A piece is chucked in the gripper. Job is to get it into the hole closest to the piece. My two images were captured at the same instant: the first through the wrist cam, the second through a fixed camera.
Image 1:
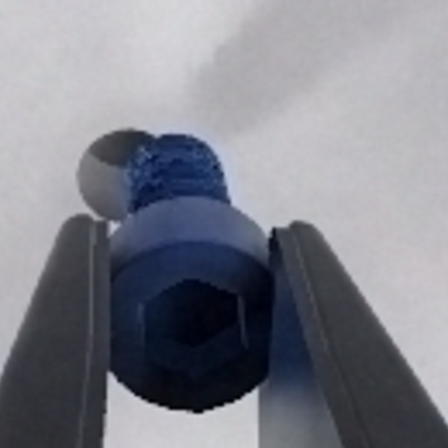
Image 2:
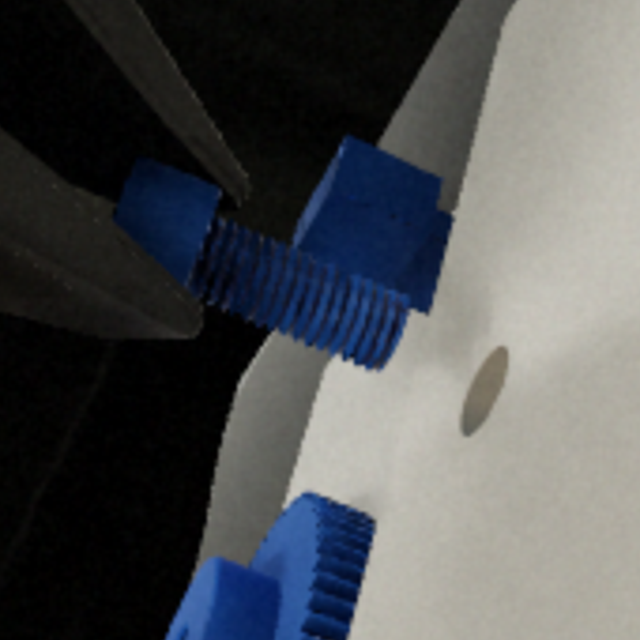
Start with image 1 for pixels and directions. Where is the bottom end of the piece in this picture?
[173, 177]

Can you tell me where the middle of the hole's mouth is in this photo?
[128, 177]

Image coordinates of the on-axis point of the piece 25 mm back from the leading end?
[188, 309]

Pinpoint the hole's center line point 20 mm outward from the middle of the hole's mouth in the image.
[135, 274]

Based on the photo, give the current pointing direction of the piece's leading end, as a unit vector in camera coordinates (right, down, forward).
[0.02, -0.40, 0.92]

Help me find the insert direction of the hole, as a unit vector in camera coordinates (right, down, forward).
[0.00, -0.42, 0.91]

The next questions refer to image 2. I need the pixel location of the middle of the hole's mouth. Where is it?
[482, 390]

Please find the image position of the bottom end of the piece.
[391, 335]

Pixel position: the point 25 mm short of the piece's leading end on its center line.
[145, 235]

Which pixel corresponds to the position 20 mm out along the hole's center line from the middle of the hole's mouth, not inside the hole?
[287, 306]

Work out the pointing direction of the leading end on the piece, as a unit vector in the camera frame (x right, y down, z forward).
[0.92, 0.35, 0.19]

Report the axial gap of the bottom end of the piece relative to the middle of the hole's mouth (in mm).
9.0 mm

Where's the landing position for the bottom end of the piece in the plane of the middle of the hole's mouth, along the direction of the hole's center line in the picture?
[474, 371]

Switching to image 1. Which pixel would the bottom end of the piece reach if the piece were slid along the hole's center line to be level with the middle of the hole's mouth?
[167, 139]

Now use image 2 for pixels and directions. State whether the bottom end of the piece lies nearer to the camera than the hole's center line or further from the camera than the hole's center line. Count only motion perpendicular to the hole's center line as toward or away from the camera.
further

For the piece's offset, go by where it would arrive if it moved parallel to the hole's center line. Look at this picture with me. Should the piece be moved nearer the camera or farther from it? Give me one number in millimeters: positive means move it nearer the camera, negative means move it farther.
+4.8 mm

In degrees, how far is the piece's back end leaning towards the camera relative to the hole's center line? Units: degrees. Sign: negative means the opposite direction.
0

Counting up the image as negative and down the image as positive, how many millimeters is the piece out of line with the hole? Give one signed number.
-1.4 mm

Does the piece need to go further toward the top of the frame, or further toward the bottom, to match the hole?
Further toward the bottom
